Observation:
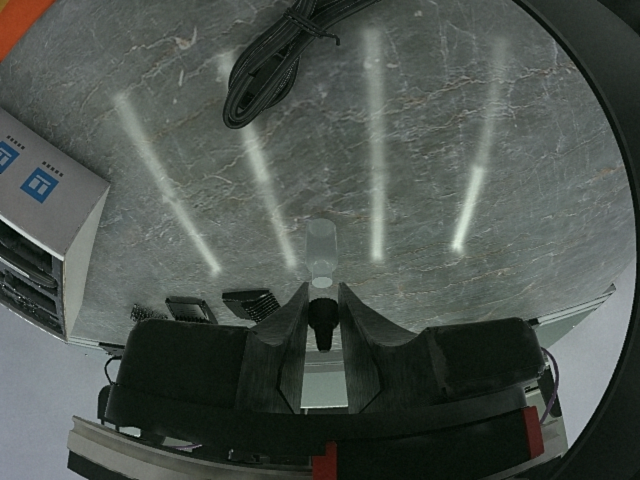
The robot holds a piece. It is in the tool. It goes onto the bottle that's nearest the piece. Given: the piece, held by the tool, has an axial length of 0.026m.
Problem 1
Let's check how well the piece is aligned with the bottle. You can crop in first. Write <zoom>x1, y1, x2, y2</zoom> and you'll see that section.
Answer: <zoom>260, 250, 400, 390</zoom>
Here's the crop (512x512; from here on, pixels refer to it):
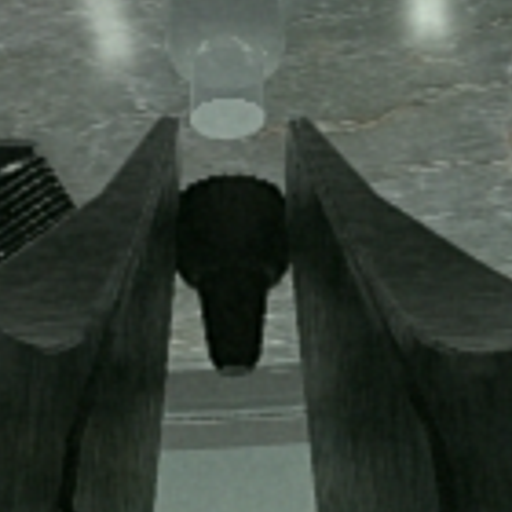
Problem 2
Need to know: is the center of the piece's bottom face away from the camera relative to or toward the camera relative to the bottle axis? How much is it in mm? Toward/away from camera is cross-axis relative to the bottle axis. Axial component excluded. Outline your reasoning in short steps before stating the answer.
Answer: Leading end at (230,200), bottle at (227,119)
Gap along the axis ≈ 18.3 mm
Pushed straight on, it lands at (228,92)
Its miss has a component of 26.7 px toward the camera
Scale that way ≈ 3.62 px/mm
Offset = 26.7 / 3.62 = 7.4 mm
So: toward, 7.4 mm
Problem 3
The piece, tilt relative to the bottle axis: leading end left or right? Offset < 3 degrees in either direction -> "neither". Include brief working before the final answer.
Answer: Leading end at (230,200)
20 mm back along its center line: (234,332)
If it were straight, that would be at (233,332)
The difference has a component of 0.4 px right
At about 7.69 px/mm, that's 0.4 / 7.69 = 0.1 mm
Its back end leans asin(0.1 / 20) = 0° that way
So: neither
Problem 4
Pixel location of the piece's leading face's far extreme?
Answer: (231,224)
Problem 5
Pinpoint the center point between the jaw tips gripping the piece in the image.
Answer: (230,103)
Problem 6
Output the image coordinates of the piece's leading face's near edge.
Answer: (230,173)
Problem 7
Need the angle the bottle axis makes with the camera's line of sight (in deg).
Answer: 57 degrees
